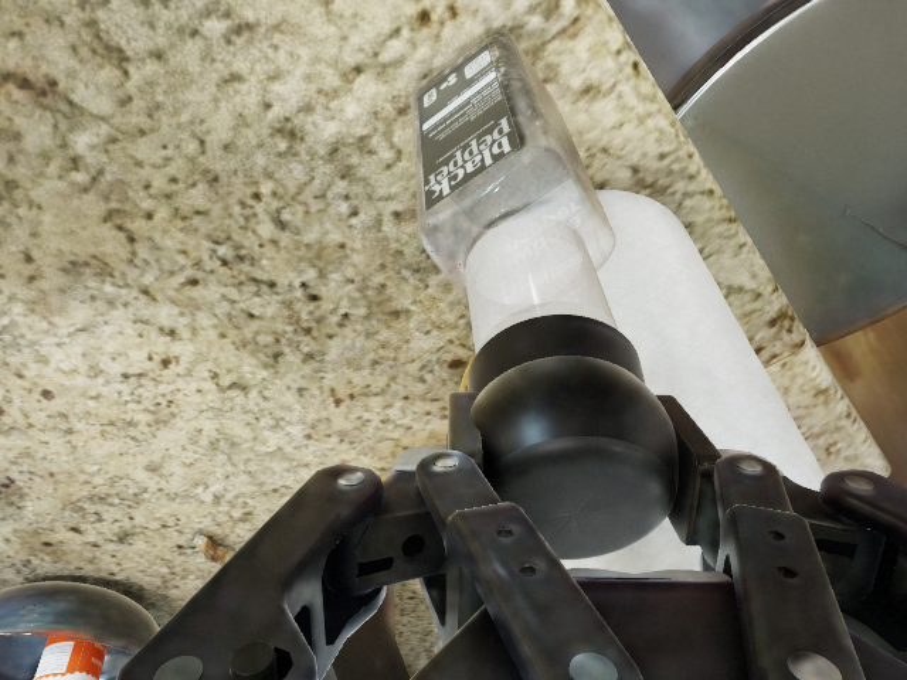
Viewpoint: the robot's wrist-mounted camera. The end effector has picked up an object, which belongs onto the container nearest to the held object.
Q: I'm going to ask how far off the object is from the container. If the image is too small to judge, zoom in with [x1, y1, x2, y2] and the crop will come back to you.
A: [360, 270, 740, 650]
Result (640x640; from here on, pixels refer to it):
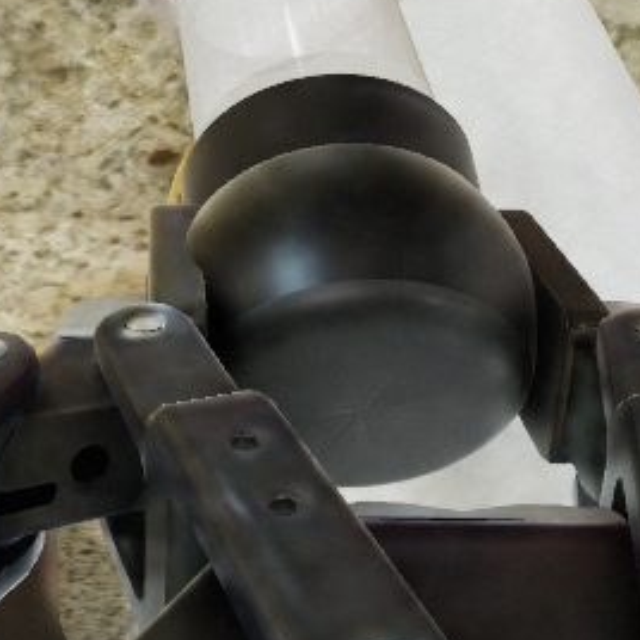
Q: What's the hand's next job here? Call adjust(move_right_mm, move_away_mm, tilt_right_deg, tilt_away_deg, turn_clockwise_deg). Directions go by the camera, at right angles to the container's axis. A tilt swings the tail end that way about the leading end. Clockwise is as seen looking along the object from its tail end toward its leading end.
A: adjust(0.4, 0.4, 4, 4, 0)
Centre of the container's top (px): (318, 143)
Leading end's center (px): (325, 185)
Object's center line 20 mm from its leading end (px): (340, 278)
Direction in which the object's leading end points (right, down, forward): [0.01, -0.65, 0.76]
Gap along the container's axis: 10 mm
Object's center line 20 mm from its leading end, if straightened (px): (350, 282)
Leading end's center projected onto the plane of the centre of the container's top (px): (315, 143)
